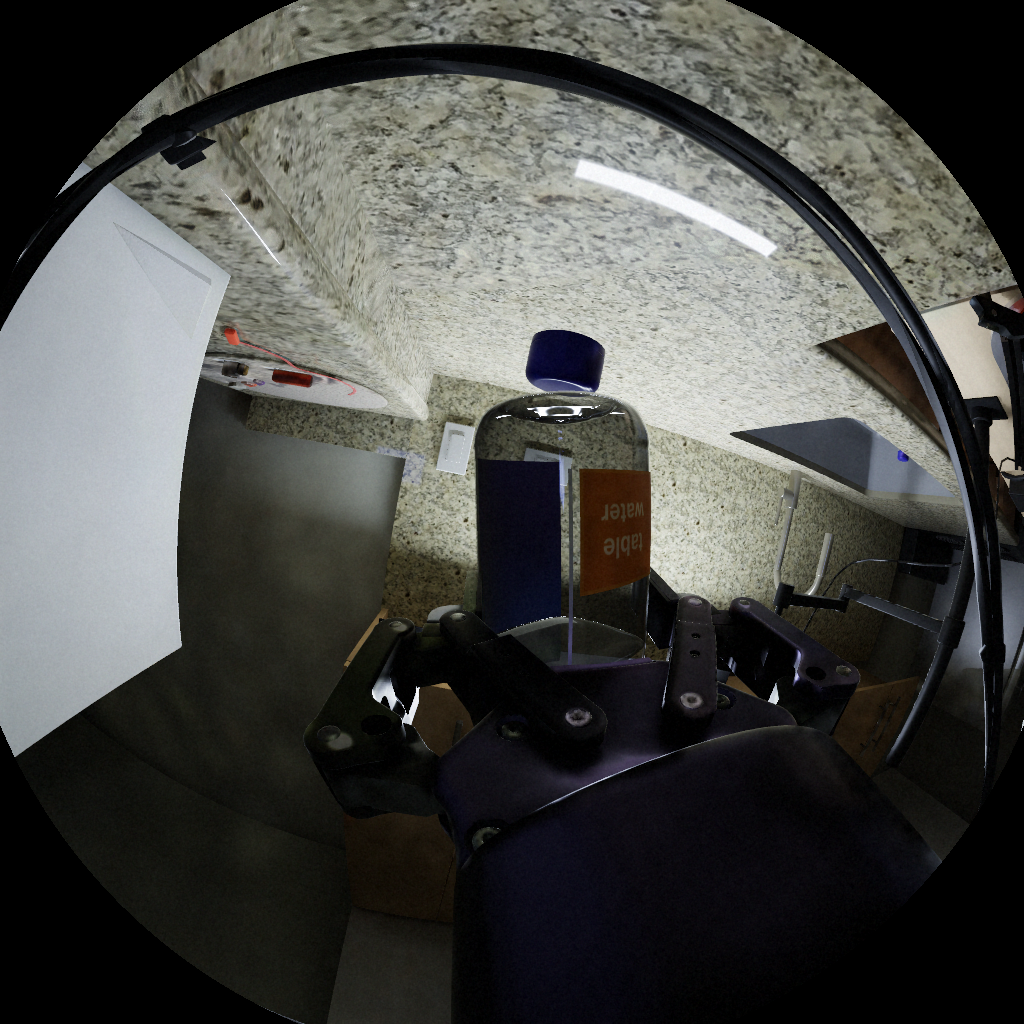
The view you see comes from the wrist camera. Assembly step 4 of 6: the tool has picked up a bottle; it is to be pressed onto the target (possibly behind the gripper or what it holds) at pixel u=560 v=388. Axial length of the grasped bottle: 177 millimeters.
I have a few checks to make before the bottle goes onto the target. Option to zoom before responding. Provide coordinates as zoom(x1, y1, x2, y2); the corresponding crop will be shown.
zoom(360, 310, 680, 630)
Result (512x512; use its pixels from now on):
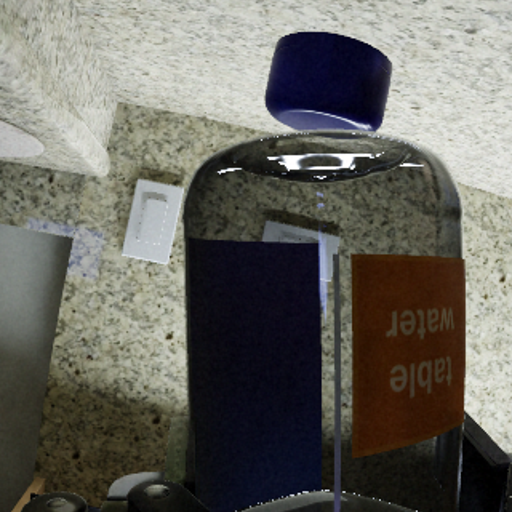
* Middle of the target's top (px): x=320, y=126
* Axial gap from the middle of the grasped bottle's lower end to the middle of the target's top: 7 mm

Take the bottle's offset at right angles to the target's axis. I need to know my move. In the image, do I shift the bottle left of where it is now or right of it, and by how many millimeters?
Left of it, 2 mm

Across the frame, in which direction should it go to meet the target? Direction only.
left

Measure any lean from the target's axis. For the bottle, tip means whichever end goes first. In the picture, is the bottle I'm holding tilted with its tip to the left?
Yes

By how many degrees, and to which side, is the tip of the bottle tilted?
13° to the left
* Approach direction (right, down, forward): [0.21, -0.98, -0.07]
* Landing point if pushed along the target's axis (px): x=326, y=127
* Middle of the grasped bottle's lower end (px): x=321, y=153
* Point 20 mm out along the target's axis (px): x=304, y=201
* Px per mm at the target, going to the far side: 1.0
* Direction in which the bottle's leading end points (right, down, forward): [-0.02, -1.00, -0.06]
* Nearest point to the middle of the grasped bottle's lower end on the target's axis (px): x=314, y=152
